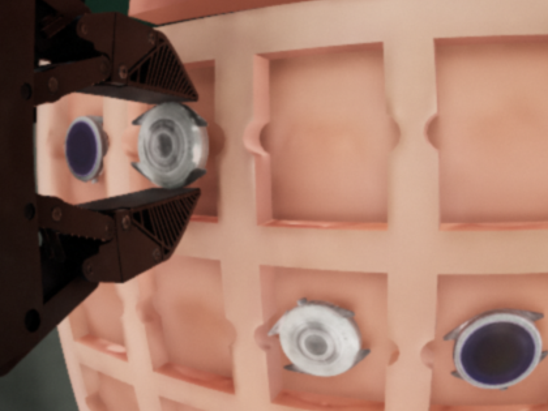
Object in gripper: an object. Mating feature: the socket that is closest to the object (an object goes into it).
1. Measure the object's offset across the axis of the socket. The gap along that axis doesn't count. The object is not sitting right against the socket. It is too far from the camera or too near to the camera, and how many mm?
Too near to the camera, by 8.0 mm.
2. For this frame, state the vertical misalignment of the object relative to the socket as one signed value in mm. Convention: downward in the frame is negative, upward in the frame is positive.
-1.5 mm
